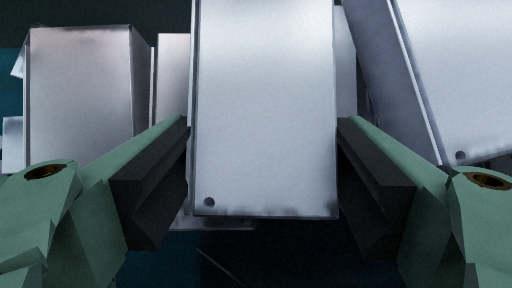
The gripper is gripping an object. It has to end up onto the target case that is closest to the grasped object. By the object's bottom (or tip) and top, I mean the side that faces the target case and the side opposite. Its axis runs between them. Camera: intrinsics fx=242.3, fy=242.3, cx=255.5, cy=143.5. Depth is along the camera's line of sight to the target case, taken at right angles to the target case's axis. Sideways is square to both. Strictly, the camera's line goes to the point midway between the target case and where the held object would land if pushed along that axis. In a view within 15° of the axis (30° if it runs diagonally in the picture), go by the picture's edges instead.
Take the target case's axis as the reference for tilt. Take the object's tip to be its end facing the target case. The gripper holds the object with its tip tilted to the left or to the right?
The tip is tilted to the right.

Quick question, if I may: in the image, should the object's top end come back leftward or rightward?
It should come back 5° rightward.

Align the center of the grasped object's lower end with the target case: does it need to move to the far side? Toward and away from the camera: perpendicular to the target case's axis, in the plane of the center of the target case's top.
yes
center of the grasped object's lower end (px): (263, 103)
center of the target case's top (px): (310, 96)
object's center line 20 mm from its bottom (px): (262, 90)
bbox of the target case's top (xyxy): [260, 3, 360, 196]
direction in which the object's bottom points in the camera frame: [0.06, 0.09, 0.99]
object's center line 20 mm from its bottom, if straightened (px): (266, 91)
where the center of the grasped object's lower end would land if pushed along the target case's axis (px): (263, 105)
